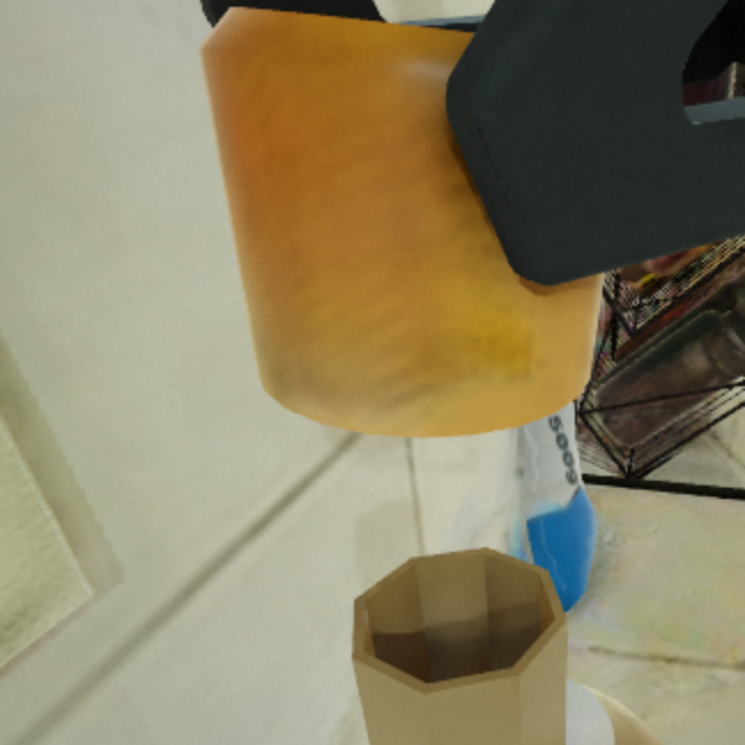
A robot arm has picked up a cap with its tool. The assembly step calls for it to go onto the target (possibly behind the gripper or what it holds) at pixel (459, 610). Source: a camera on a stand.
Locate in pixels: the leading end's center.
(433, 358)
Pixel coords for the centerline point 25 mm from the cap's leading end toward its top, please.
(421, 81)
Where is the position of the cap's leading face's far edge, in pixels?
(429, 305)
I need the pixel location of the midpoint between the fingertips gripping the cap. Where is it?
(353, 133)
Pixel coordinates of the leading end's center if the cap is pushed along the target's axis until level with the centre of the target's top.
(456, 610)
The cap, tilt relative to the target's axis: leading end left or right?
left
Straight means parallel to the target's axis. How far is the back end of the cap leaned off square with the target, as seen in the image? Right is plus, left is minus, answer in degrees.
3°
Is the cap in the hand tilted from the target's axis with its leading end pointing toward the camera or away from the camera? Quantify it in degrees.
away, 4°
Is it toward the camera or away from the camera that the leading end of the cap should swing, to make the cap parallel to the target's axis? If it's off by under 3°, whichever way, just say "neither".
toward
